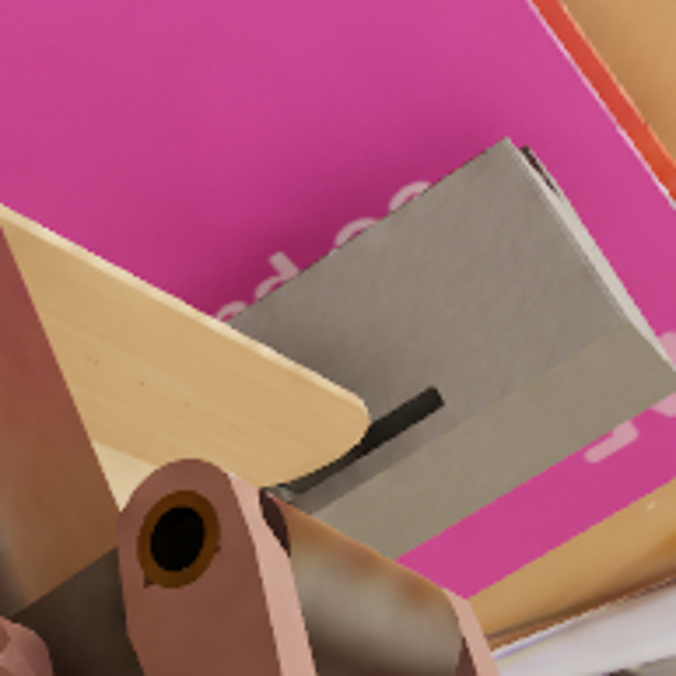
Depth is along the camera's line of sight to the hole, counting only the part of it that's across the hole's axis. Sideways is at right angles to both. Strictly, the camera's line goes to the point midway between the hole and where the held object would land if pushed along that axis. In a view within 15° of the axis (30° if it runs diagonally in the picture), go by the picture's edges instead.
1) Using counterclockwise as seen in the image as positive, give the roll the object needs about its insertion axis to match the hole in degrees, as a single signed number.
7
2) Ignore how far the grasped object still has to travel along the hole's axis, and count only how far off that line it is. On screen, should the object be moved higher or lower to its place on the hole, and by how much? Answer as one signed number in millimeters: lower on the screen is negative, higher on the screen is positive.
+5.0 mm
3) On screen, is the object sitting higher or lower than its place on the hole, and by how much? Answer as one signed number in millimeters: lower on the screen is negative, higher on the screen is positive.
-5.0 mm
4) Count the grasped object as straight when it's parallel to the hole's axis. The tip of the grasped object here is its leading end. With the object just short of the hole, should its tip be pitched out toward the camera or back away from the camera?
Back away from the camera
